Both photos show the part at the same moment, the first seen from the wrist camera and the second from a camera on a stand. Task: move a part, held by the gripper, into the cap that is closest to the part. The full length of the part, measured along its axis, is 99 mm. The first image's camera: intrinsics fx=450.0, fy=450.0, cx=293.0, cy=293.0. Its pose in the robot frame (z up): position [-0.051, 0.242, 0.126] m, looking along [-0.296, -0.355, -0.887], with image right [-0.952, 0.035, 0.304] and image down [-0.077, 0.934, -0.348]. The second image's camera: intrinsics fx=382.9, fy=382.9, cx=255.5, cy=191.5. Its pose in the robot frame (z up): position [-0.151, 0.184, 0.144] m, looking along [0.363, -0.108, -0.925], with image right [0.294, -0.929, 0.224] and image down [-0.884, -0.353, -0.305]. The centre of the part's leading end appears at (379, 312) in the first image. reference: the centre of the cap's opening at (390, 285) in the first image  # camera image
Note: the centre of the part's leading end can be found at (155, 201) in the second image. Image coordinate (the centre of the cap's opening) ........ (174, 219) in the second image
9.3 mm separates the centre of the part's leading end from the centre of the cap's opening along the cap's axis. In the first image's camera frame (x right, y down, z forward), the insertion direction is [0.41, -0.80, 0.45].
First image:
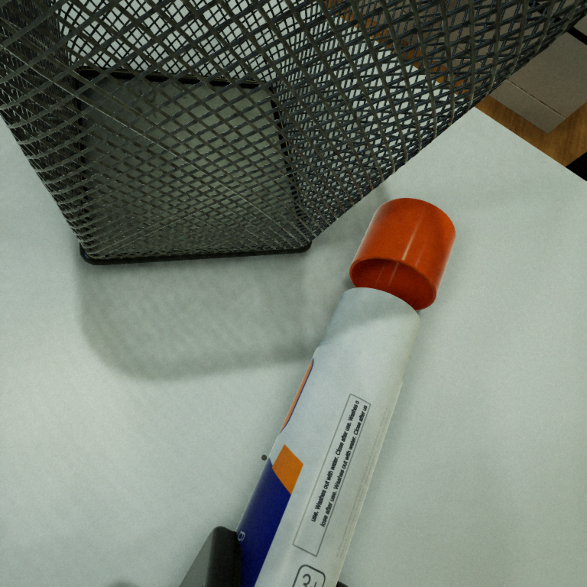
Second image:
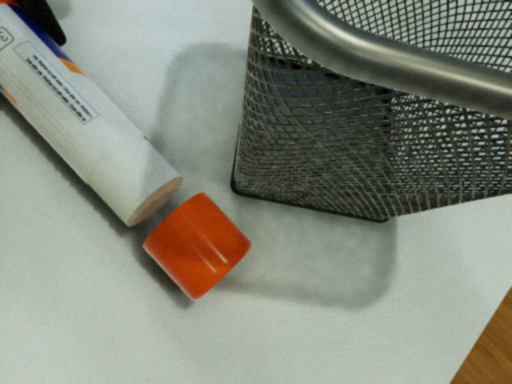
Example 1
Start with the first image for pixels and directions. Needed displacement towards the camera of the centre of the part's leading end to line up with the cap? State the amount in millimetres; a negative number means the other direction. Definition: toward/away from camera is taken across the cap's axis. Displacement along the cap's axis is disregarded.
2
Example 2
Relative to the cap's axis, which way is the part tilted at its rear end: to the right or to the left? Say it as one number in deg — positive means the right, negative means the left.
0
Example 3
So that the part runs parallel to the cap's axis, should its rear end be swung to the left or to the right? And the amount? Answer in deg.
0°
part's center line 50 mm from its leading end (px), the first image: (315, 475)
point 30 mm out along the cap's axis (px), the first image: (357, 371)
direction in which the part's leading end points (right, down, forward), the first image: [0.40, -0.80, 0.45]
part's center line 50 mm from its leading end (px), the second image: (60, 100)
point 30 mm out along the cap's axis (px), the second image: (116, 156)
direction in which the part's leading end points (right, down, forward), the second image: [0.69, 0.72, -0.07]
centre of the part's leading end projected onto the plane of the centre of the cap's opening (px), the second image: (174, 221)
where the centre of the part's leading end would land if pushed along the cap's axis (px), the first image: (388, 288)
